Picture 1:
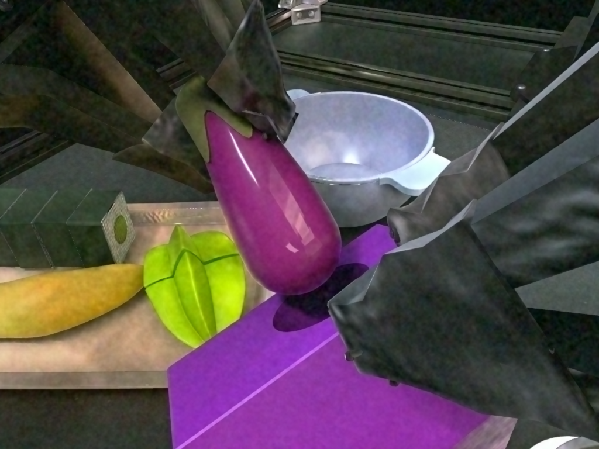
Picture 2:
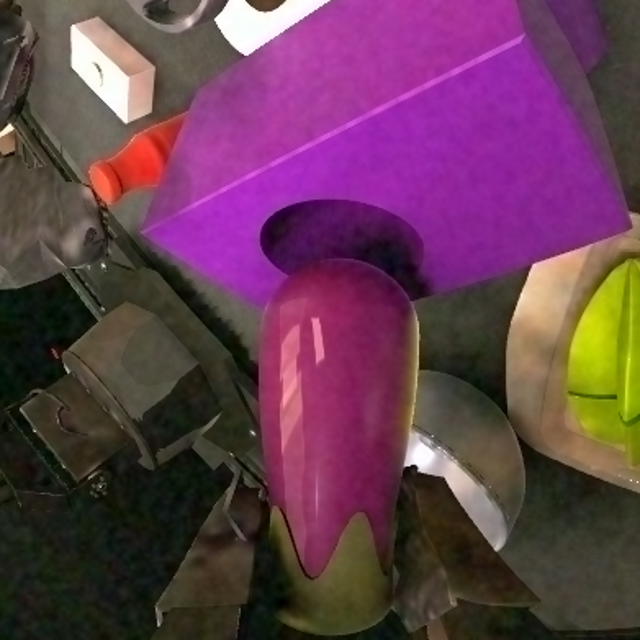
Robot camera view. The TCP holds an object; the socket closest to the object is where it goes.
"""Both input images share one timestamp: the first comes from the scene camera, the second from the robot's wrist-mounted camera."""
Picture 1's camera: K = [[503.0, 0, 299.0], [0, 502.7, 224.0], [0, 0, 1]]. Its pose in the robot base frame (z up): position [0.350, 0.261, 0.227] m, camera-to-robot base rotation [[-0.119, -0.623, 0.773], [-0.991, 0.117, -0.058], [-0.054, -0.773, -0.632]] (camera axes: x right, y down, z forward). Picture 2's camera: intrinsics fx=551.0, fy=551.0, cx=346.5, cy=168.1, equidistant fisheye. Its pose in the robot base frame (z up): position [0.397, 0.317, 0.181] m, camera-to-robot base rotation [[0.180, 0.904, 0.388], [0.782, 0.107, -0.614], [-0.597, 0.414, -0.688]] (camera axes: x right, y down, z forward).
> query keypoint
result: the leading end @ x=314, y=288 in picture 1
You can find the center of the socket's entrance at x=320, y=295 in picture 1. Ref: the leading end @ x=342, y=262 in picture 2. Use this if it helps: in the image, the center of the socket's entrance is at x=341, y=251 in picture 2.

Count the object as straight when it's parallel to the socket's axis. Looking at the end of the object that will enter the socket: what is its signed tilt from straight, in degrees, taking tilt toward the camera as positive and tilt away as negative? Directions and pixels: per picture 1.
12°

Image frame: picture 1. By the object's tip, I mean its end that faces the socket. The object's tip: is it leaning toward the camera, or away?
toward
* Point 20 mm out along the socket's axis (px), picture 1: x=287, y=242
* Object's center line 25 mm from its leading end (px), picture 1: x=276, y=217
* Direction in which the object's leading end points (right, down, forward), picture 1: [0.47, 0.88, 0.02]
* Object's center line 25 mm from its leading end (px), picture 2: x=337, y=383
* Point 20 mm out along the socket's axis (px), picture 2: x=331, y=338
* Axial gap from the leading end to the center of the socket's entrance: 3 mm
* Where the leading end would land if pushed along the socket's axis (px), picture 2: x=343, y=251
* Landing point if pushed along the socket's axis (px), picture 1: x=319, y=295
